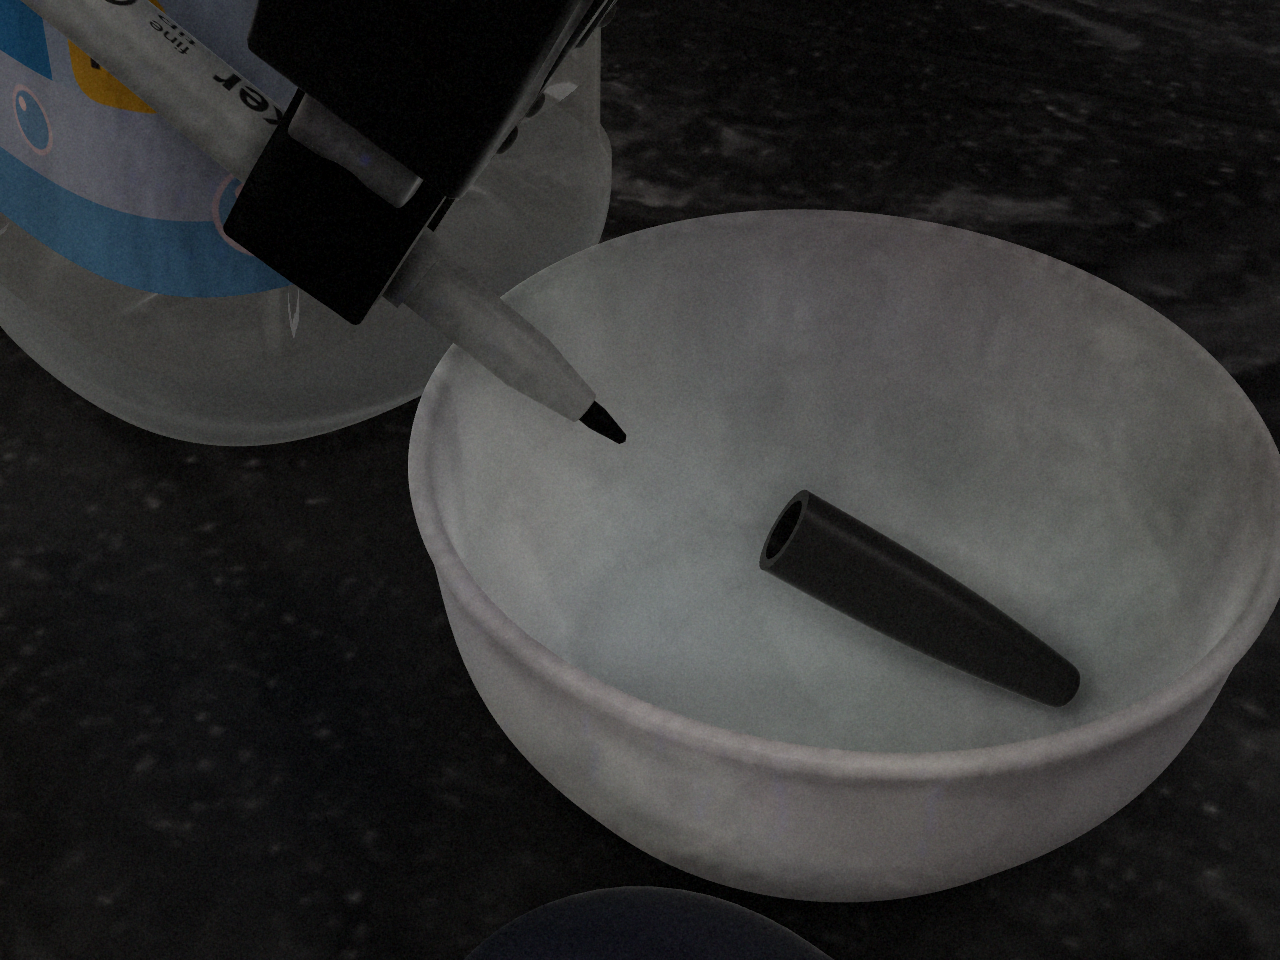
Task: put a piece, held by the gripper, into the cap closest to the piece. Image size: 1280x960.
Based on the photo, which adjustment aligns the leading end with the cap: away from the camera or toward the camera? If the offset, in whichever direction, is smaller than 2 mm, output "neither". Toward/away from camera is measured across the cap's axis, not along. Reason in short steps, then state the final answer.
Leading end at (625, 441), cap at (783, 529)
Gap along the axis ≈ 26.8 mm
Pushed straight in, it lands at (793, 535)
Its miss has a component of 10.9 px toward the camera
Scale that way ≈ 1.87 px/mm
Offset = 10.9 / 1.87 = 5.8 mm
Answer: Away

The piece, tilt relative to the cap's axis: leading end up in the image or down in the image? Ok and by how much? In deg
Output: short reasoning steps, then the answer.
Leading end at (625, 441)
50 mm back along its center line: (332, 202)
If it were straight, that would be at (295, 256)
The difference has a component of 65.0 px up in the image
At about 7.66 px/mm, that's 65.0 / 7.66 = 8.5 mm
Its back end leans asin(8.5 / 50) = 10° that way, so its leading end points down in the image
Answer: Down, 10°
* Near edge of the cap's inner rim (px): (791, 533)
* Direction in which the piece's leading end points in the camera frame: [0.77, 0.62, 0.17]
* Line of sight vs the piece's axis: 82°
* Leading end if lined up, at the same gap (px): (620, 437)
